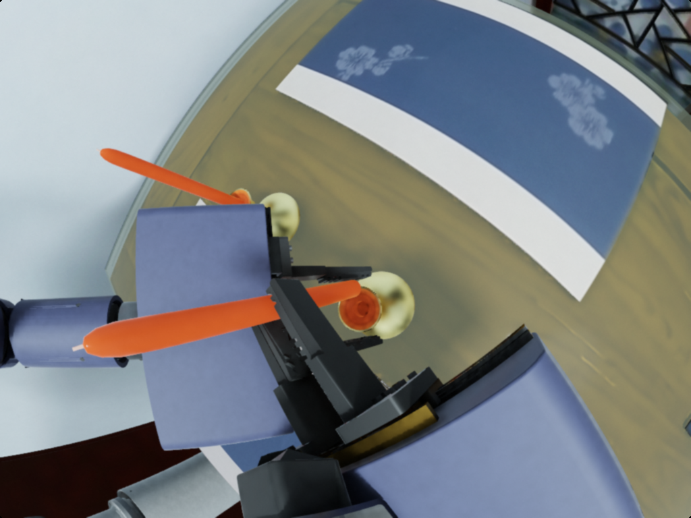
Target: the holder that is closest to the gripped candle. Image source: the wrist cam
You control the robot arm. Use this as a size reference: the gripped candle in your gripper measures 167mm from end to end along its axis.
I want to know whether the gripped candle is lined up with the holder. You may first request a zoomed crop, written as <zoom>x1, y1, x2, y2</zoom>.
<zoom>280, 220, 430, 370</zoom>
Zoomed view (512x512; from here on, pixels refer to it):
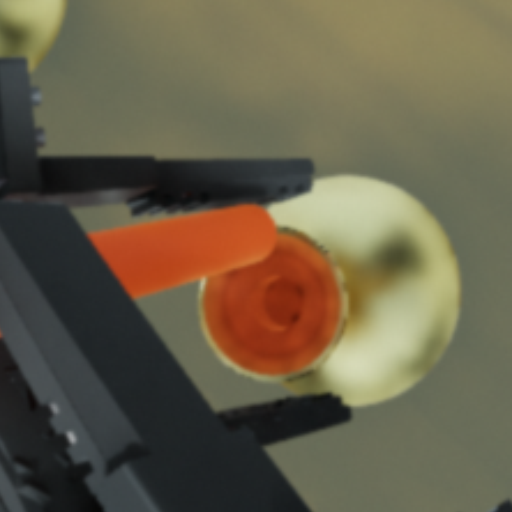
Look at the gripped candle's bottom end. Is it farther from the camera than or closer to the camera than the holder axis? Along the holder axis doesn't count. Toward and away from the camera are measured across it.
closer
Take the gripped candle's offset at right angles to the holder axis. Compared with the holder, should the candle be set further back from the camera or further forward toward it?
Further back
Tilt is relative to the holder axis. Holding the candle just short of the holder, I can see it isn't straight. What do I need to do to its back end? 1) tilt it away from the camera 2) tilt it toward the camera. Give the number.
2
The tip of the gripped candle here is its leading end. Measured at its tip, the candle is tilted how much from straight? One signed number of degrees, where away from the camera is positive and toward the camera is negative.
-7°
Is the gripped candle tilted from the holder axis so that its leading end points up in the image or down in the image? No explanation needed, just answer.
up
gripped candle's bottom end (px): x=252, y=232
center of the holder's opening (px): x=270, y=304
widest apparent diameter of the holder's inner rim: 137 px
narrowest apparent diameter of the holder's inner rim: 131 px
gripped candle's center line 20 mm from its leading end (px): x=205, y=244
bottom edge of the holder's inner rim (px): x=274, y=373
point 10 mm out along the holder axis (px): x=255, y=306
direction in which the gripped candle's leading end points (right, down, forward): [0.45, -0.02, 0.89]
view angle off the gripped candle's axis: 26°
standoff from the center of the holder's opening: 24.6 mm
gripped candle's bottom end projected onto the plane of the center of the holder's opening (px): x=288, y=234
